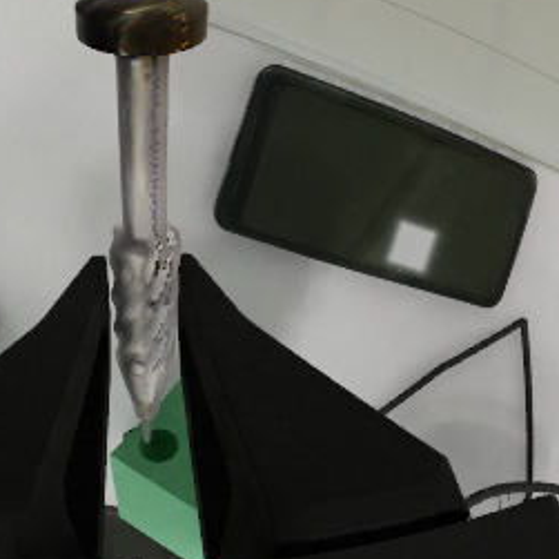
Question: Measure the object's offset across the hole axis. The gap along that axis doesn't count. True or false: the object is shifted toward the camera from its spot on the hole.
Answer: True
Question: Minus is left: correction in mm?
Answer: 3.5 mm
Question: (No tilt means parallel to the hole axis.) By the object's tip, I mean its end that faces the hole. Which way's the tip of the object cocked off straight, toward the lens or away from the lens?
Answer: Away
